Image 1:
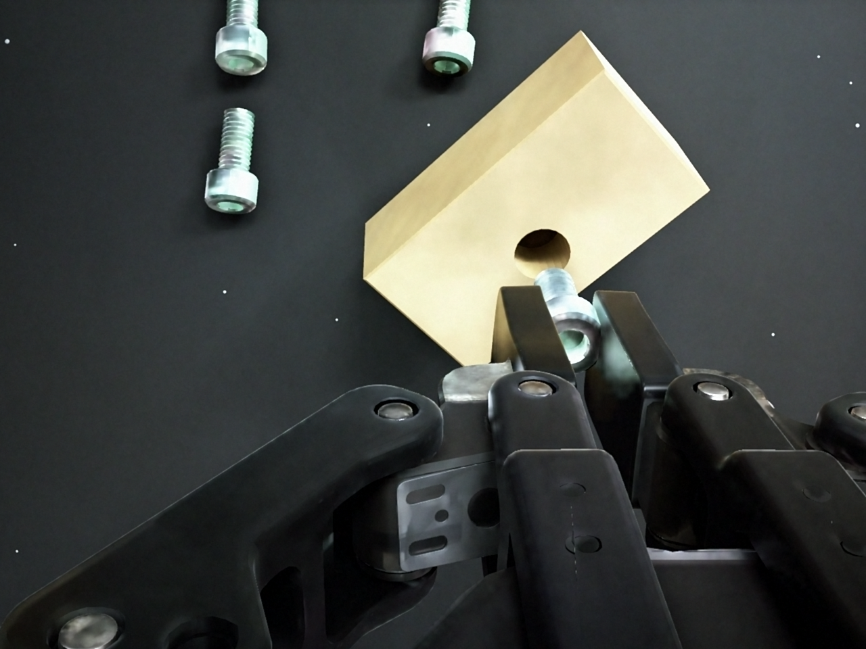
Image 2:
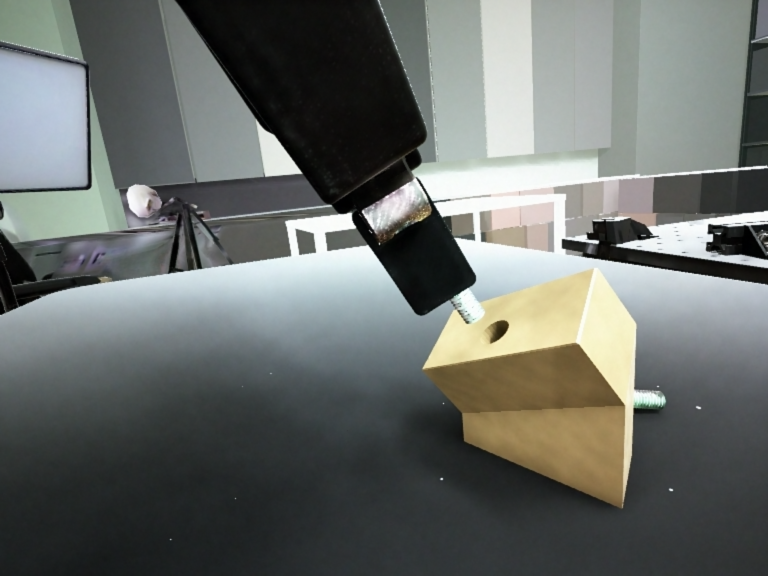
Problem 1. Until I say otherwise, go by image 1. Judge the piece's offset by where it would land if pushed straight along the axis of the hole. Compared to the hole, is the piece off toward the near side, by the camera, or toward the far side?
Toward the far side, 2 mm.

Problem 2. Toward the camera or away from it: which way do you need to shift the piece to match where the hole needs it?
Toward

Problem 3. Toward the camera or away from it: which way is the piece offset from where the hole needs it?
Away

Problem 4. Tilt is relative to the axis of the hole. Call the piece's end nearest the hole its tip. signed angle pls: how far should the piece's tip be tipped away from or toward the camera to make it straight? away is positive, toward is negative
-4.7°

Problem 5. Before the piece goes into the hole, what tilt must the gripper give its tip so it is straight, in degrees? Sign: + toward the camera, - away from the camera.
+4.7°

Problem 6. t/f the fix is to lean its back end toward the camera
false
